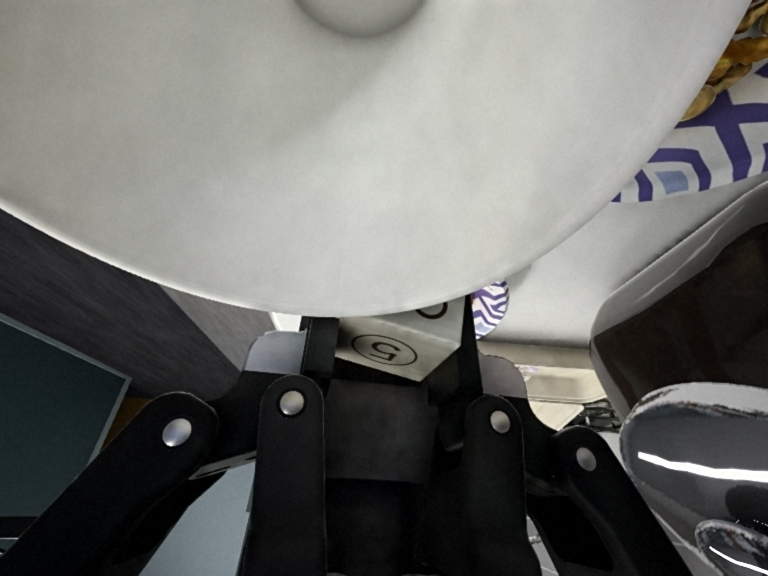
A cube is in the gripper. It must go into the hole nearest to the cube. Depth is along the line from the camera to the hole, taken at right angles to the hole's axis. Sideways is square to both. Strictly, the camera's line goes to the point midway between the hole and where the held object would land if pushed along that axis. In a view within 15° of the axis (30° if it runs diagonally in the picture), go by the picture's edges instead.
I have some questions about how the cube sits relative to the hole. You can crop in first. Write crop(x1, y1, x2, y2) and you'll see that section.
crop(280, 220, 470, 410)
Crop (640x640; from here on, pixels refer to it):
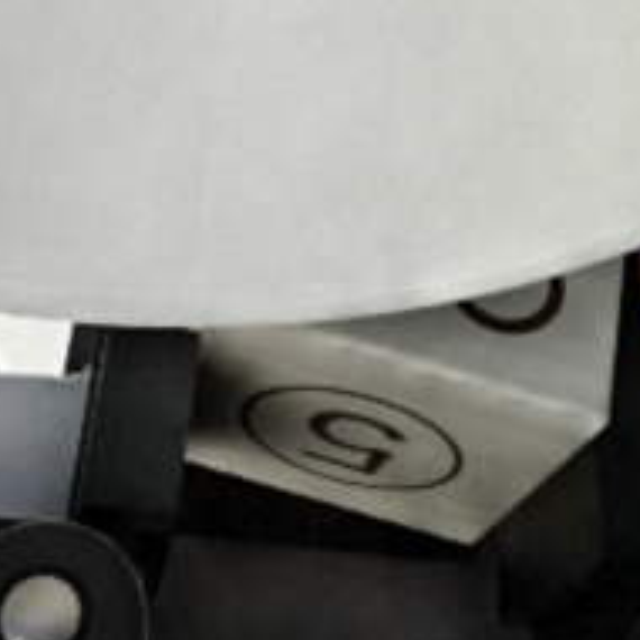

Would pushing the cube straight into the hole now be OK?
Not yet. Twist the cube 10° anticlockwise, as seen from its tail end. Then guide it straight in.

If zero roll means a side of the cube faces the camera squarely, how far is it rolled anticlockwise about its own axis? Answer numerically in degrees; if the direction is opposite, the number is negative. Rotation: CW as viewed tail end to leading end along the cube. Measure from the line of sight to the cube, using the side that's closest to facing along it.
12

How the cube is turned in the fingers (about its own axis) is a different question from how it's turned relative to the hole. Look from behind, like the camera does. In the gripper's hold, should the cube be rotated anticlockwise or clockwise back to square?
It should be rotated anticlockwise by 10 degrees.

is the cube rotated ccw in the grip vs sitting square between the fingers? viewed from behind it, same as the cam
no
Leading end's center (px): (351, 354)
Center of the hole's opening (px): (332, 399)
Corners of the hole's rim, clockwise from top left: (200, 249), (473, 289), (478, 565), (161, 532)
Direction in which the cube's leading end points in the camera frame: [-0.21, 0.51, 0.83]
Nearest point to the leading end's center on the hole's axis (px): (353, 357)
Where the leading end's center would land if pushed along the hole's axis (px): (329, 396)
